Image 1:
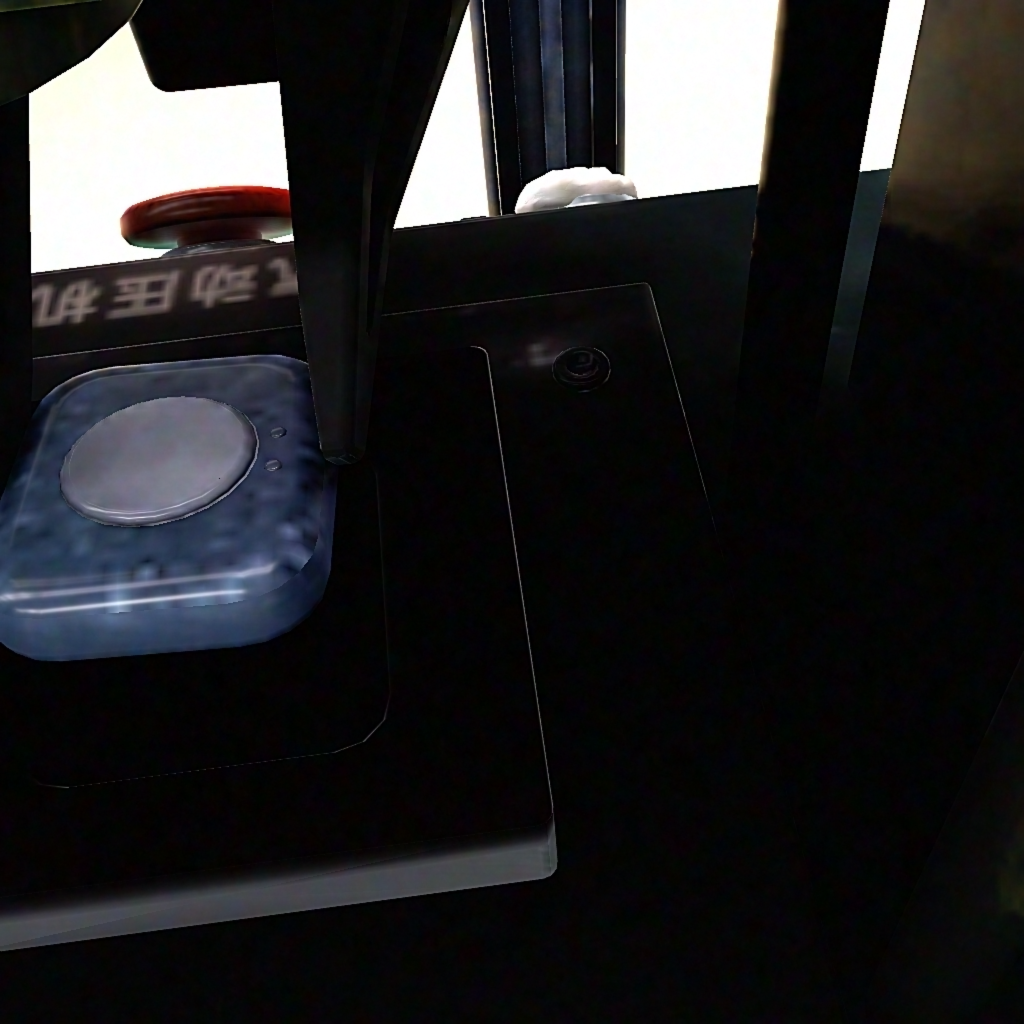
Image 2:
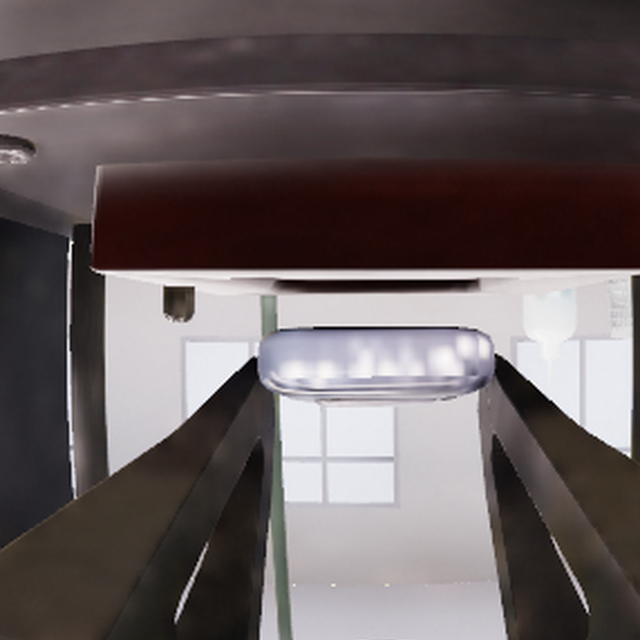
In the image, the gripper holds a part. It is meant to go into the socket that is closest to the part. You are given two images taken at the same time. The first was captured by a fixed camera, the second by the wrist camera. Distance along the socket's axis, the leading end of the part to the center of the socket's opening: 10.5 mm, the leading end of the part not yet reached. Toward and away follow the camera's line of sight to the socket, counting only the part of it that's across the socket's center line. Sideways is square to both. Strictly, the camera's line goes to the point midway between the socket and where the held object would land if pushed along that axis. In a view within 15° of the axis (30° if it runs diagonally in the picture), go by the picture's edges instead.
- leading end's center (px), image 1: (180, 522)
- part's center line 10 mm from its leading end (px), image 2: (374, 397)
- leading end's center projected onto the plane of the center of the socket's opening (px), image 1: (202, 573)
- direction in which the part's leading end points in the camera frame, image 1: [0.07, 0.73, 0.68]
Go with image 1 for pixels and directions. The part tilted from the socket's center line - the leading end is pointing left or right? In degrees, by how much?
4 deg left
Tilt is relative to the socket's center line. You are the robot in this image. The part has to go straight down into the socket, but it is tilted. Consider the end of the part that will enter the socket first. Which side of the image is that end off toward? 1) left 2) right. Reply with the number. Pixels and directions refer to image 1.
1
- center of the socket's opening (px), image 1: (203, 587)
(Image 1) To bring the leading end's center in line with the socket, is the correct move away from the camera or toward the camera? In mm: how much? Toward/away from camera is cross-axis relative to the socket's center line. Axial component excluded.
2.3 mm toward
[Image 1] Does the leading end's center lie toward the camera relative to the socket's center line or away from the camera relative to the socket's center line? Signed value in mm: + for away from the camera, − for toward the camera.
2.3
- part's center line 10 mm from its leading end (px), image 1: (160, 460)
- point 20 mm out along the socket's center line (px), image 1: (160, 487)
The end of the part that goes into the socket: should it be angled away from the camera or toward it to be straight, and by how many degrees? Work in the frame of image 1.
Away from the camera, 8°
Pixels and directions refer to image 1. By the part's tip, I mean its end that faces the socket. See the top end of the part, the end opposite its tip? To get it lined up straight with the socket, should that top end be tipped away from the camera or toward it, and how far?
Toward the camera, 8 degrees.
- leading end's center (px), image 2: (373, 343)
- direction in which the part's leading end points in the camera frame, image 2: [-0.02, -0.97, 0.22]
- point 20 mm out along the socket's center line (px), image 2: (376, 393)
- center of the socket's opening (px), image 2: (375, 286)
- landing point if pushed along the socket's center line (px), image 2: (373, 286)
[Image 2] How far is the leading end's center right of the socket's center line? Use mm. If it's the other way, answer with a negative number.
-0.4
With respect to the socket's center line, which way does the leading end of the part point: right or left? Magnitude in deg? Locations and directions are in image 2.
0 deg
